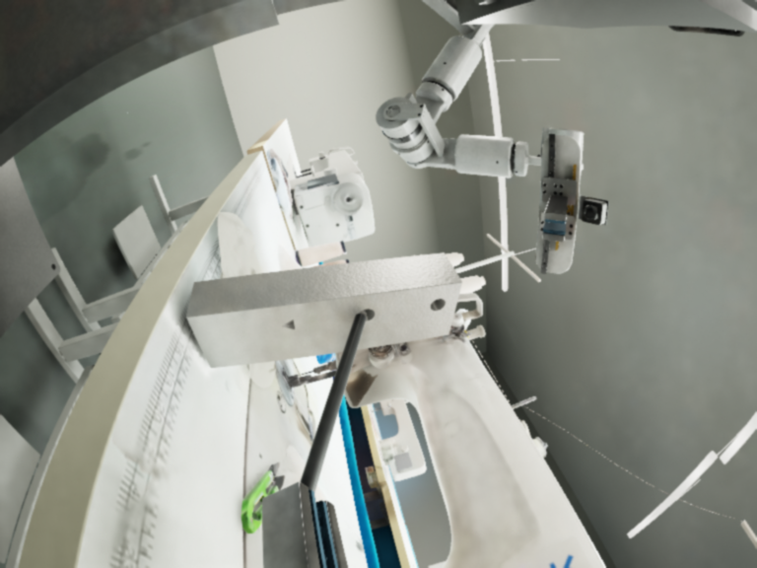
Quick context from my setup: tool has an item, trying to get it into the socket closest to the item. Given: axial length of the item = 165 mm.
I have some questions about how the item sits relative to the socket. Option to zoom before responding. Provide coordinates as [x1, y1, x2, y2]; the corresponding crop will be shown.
[320, 270, 420, 370]
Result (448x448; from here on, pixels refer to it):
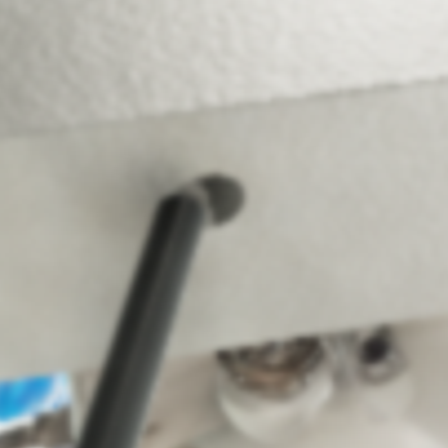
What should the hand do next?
Swing the item's rear end 21 deg right and 11 deg to the far side, pivoting on its leading end. Shift the item 3.9 mm right and 1.6 mm to the far side. Then guide it straight in.
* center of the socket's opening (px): x=207, y=202
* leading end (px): x=181, y=214
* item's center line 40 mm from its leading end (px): x=113, y=427
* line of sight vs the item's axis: 42 deg
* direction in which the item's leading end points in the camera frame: [0.16, -0.56, 0.81]
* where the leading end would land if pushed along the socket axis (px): x=177, y=202
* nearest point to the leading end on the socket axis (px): x=210, y=214
